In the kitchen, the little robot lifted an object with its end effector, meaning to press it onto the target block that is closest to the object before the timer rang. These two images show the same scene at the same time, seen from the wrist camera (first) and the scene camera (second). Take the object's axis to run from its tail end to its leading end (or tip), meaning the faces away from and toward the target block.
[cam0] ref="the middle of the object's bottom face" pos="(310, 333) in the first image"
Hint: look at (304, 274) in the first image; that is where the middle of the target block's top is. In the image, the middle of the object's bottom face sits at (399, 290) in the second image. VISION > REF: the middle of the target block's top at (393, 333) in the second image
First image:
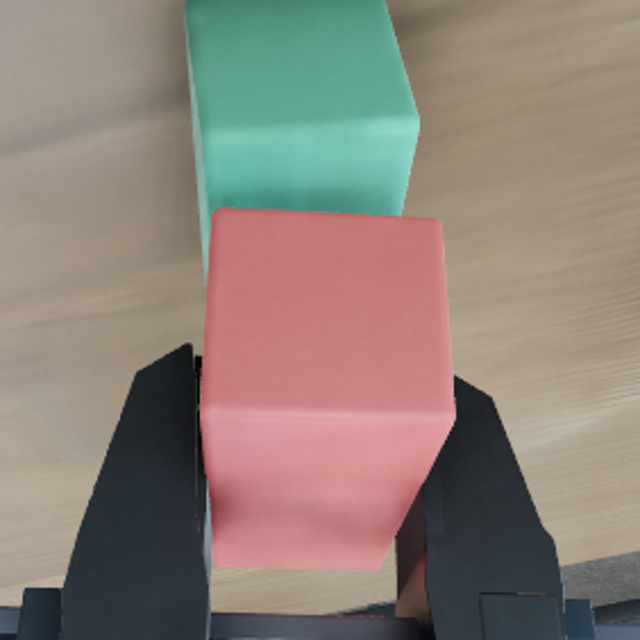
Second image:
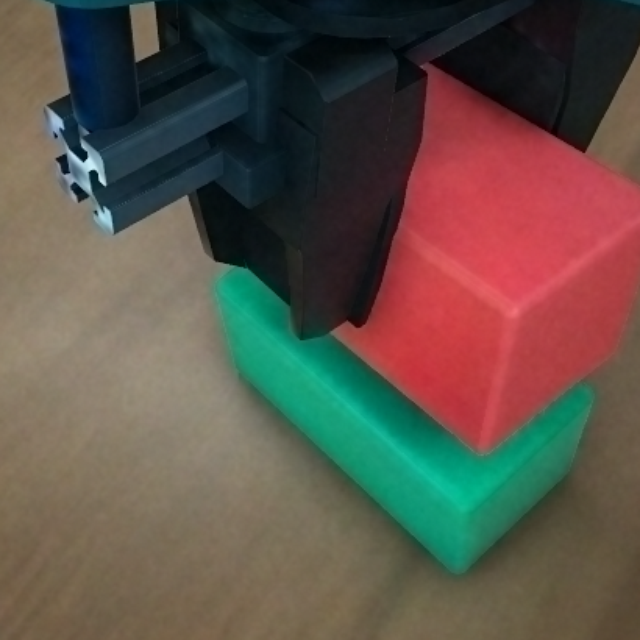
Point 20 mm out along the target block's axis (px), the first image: (323, 377)
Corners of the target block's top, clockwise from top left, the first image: (200, 137), (425, 121), (373, 366), (217, 382)
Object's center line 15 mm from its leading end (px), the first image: (310, 419)
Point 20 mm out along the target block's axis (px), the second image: (393, 260)
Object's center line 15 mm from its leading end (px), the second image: (405, 217)
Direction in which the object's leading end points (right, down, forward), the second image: [0.03, 0.64, 0.77]
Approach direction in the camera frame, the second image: [0.10, 0.51, 0.85]
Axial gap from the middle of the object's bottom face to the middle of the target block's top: 12 mm
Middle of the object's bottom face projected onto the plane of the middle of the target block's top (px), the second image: (398, 331)
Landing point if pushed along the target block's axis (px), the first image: (299, 272)

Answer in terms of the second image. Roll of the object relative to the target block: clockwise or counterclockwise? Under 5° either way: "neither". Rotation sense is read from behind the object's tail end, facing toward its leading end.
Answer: neither

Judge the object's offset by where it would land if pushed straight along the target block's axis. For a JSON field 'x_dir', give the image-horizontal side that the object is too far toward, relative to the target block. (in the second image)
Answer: right

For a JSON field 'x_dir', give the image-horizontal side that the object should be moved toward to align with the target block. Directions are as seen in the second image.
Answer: left

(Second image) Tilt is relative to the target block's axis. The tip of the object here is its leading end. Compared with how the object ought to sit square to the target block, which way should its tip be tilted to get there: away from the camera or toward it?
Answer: Away from the camera

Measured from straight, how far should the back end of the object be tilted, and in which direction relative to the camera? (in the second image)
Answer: 9°, toward the camera
